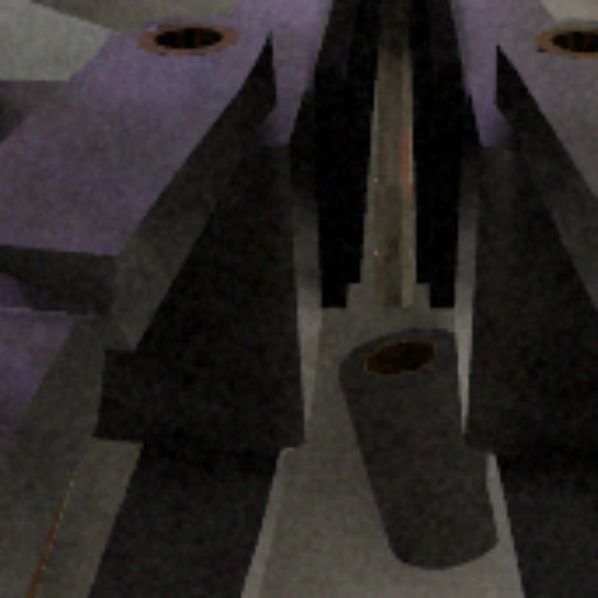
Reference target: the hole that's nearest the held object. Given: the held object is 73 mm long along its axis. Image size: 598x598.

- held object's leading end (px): x=393, y=301
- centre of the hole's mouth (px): x=400, y=357
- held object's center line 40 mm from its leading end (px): x=394, y=56
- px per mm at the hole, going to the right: 6.0
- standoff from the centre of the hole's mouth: 10.7 mm
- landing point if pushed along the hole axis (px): x=407, y=358

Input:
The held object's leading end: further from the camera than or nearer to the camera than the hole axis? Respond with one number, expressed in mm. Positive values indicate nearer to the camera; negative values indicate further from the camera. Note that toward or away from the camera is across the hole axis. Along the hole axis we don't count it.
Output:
0.9

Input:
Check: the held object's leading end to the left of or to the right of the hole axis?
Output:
right

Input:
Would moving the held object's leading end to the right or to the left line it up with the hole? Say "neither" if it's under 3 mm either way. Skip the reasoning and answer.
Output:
neither

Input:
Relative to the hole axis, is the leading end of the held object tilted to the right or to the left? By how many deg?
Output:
left, 13 degrees

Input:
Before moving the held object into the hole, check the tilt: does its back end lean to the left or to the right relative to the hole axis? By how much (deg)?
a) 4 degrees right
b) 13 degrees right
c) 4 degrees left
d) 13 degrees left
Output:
b
